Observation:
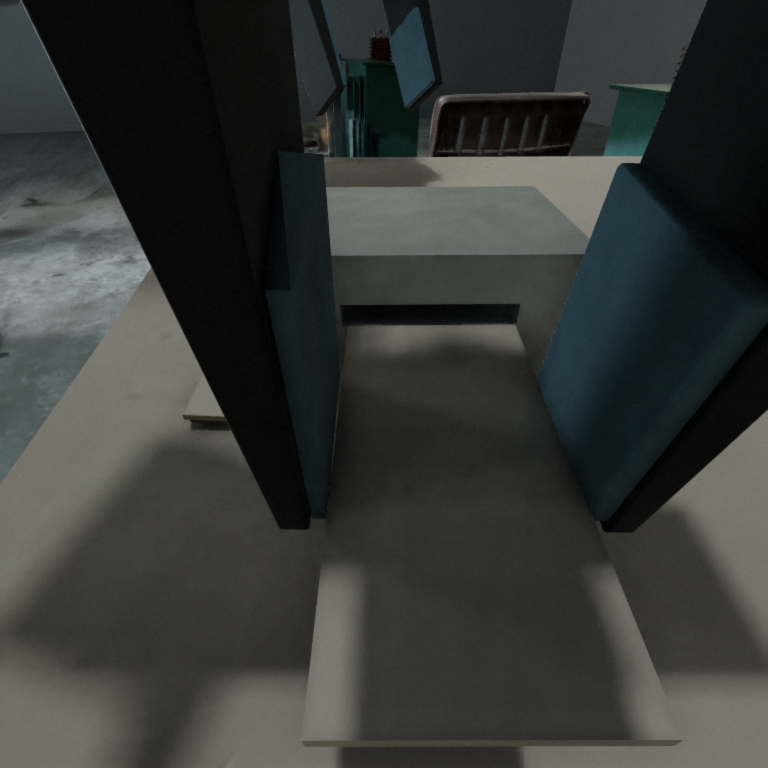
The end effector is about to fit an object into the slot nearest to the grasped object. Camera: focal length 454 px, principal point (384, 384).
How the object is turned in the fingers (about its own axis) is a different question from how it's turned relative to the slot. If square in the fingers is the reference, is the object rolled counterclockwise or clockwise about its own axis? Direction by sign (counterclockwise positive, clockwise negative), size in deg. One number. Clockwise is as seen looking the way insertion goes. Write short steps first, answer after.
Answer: Across its leading end, its midline runs from (348, 330) to (514, 328)
Square in the fingers, that would run from (348, 328) to (513, 330)
So it's rolled about 2° counterclockwise
Final answer: 2
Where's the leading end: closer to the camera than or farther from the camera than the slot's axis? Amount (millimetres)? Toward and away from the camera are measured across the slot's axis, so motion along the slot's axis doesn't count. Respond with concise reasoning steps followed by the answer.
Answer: Leading end at (431, 329), slot at (429, 315)
Gap along the axis ≈ 3.0 mm
Pushed straight in, it lands at (429, 322)
Its miss has a component of 7.3 px farther from the camera
Scale that way ≈ 3.95 px/mm
Offset = 7.3 / 3.95 = 1.8 mm
Final answer: 1.8 mm farther
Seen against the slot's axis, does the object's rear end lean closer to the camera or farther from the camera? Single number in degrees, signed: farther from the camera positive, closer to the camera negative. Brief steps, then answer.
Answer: If it were straight, the object would be seen about 31° from end-on
It's seen about 34° from end-on
Its rear end leans 34 - 31 = 3° farther from the camera, so its leading end points closer to the camera
Final answer: 3
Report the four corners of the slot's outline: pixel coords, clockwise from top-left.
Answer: (340, 305), (520, 303), (516, 325), (341, 326)
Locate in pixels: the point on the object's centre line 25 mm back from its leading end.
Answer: (442, 408)
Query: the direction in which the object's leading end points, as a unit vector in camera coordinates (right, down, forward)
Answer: [0.00, -0.64, 0.77]
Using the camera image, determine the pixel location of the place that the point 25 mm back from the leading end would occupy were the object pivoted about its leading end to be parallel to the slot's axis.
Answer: (444, 403)
